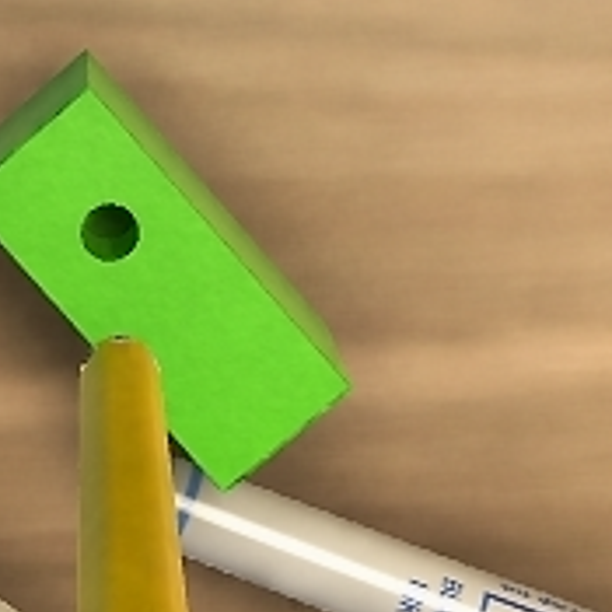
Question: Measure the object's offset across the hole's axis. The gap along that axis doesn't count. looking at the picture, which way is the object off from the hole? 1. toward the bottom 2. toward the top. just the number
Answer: 1
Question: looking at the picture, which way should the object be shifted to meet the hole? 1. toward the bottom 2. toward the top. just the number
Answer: 2
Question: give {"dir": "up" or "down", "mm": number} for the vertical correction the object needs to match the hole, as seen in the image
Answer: {"dir": "up", "mm": 5.4}
